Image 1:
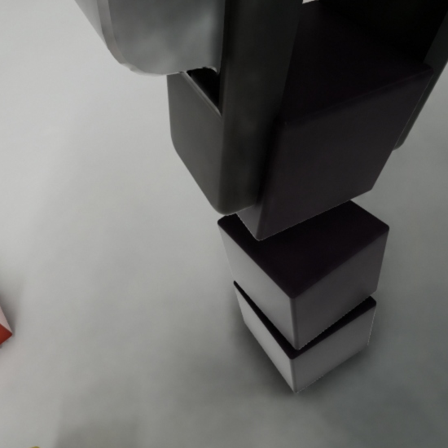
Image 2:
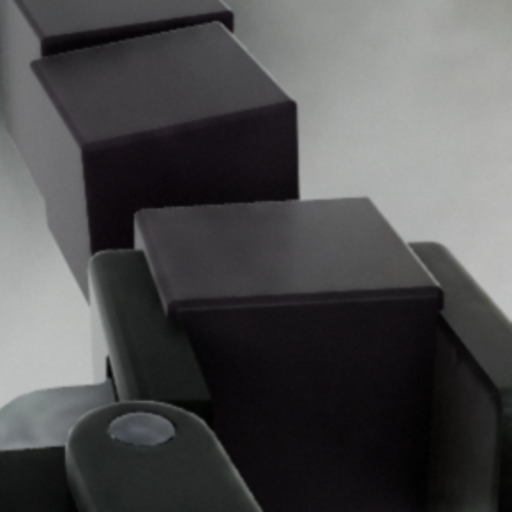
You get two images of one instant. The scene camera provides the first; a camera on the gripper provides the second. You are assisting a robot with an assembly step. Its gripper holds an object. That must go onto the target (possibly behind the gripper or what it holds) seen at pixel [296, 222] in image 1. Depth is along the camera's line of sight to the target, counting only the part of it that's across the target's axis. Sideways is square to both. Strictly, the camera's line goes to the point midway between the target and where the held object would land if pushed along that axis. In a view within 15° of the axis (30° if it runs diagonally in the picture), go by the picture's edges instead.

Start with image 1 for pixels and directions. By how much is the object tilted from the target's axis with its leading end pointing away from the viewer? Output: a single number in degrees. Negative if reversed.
+2

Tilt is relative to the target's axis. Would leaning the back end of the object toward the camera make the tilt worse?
Yes

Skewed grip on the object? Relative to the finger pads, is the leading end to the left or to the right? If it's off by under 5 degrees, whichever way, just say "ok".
ok

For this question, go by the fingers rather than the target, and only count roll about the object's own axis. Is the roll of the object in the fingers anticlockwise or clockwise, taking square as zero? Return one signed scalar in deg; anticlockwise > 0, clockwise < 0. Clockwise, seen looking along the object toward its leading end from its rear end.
+1

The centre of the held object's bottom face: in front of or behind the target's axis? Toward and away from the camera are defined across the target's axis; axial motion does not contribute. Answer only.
Behind

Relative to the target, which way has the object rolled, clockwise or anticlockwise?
Clockwise

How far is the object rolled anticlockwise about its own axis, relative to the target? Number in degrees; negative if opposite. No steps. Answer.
-5
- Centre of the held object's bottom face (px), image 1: [275, 170]
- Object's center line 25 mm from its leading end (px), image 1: [303, 53]
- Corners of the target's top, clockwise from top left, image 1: [214, 220], [300, 164], [393, 225], [291, 299]
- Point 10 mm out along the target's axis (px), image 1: [294, 190]
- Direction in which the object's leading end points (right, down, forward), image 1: [0.04, 0.64, 0.77]
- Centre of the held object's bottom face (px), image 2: [250, 308]
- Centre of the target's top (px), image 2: [197, 220]
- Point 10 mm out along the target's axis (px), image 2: [227, 263]
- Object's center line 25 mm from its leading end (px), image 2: [303, 416]
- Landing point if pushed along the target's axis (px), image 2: [208, 246]
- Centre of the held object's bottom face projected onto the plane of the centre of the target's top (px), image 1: [280, 215]

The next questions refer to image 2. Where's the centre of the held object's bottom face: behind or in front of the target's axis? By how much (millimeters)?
Behind, 4 mm
